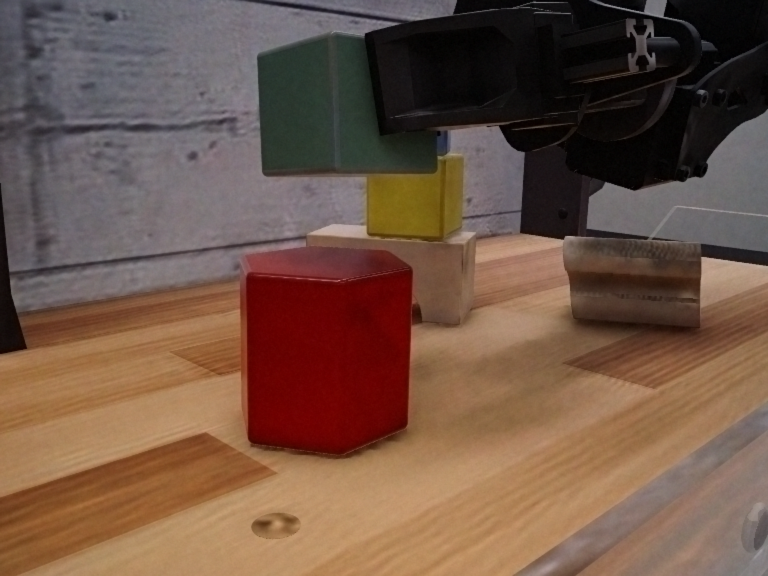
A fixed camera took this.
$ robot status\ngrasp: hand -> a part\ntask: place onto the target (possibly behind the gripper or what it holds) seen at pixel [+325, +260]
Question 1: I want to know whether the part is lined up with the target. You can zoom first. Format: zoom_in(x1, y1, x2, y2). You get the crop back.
zoom_in(130, 0, 490, 360)
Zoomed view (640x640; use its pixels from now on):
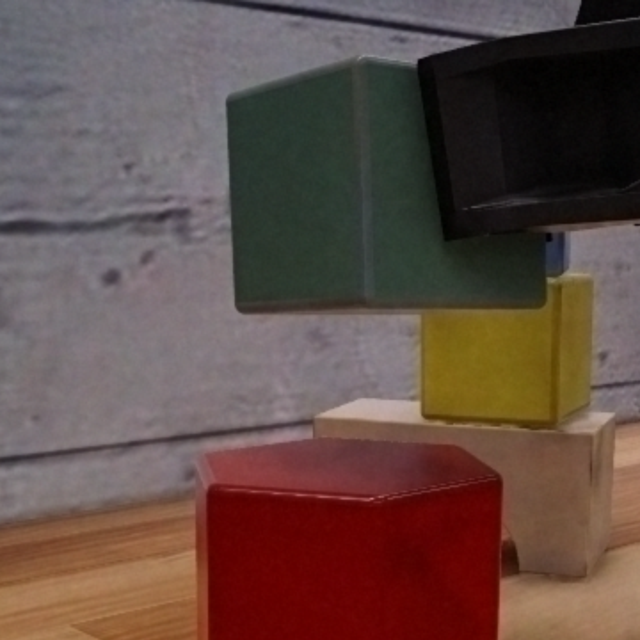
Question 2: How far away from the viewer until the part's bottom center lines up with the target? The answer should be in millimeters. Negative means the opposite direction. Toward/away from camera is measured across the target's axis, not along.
1.0
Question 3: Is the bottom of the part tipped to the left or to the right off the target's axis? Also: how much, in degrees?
Right, 1°
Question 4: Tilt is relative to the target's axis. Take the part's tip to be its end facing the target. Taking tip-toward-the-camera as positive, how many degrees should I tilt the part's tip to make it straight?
-6 degrees
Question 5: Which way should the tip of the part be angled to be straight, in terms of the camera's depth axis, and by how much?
Away from the camera, 6°
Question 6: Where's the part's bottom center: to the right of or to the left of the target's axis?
Right
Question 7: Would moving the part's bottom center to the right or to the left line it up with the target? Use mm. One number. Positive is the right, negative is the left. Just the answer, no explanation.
-5.4
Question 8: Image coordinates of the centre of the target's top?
(346, 462)
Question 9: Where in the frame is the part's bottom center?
(389, 312)
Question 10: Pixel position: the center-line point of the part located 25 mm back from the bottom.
(385, 111)
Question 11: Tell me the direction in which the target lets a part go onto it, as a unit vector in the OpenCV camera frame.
[-0.02, 0.97, 0.22]
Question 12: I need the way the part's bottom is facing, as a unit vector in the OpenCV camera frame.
[0.01, 0.99, 0.13]
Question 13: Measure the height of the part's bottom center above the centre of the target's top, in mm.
19.8 mm
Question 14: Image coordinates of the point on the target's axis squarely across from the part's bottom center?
(346, 311)
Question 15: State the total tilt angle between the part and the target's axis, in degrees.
6°
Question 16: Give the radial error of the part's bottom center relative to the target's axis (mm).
5.5 mm
